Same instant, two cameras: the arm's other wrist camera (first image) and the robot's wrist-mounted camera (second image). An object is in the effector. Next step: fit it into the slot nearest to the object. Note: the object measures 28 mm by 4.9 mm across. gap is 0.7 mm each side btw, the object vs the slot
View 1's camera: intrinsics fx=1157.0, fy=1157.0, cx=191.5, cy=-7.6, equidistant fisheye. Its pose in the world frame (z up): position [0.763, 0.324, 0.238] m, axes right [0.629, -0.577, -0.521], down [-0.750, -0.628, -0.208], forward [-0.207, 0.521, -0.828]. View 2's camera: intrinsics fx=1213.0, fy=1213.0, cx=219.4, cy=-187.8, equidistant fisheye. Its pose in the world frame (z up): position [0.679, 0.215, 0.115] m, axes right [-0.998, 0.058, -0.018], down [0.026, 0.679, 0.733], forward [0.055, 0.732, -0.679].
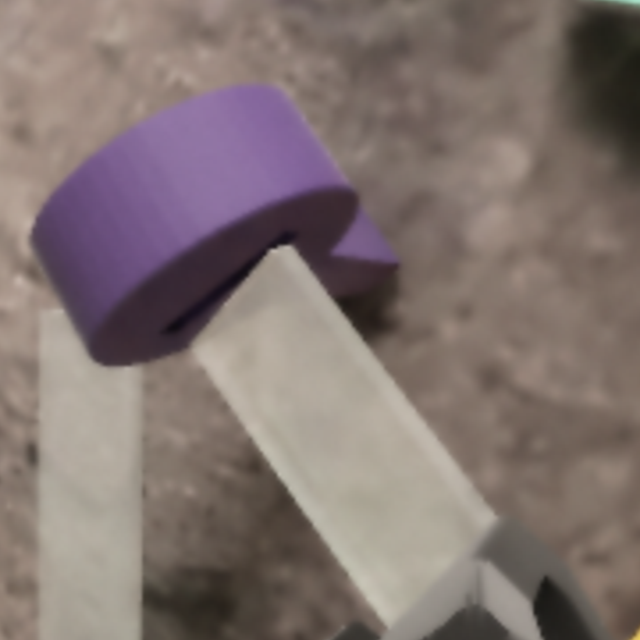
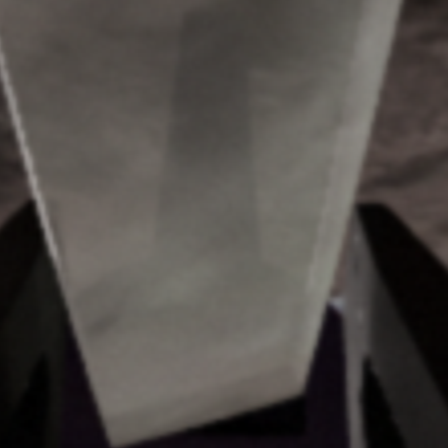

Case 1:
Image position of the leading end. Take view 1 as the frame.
[237, 296]
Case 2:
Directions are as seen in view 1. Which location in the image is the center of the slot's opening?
[228, 284]
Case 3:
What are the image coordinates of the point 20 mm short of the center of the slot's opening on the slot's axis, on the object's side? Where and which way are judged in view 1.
[291, 384]
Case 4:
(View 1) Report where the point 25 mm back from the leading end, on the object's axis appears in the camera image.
[324, 417]
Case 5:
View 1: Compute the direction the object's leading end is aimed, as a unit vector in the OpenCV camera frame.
[-0.53, -0.68, 0.50]
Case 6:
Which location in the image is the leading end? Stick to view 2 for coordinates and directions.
[203, 407]
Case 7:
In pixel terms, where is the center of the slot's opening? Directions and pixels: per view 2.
[202, 413]
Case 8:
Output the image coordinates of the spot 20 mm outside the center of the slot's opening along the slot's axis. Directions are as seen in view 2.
[212, 375]
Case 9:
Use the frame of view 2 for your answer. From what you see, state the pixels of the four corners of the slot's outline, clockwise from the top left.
[100, 387], [305, 395], [305, 436], [98, 428]
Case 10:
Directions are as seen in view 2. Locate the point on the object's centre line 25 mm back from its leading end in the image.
[203, 356]
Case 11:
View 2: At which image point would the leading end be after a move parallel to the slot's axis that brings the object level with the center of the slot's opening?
[202, 412]
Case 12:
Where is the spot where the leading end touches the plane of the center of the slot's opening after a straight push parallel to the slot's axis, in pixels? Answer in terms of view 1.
[229, 284]
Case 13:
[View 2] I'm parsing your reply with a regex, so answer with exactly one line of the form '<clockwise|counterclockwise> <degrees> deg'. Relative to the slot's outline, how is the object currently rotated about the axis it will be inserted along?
counterclockwise 18.4 deg
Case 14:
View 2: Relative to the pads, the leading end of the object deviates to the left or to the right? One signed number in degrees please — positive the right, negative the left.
0.0
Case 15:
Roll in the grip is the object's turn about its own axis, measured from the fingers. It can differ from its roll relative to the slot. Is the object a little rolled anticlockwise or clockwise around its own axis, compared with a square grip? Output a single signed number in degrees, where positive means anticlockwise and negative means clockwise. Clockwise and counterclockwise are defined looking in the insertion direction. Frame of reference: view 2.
17.6
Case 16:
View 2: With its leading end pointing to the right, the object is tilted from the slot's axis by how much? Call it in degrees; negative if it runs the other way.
3.4
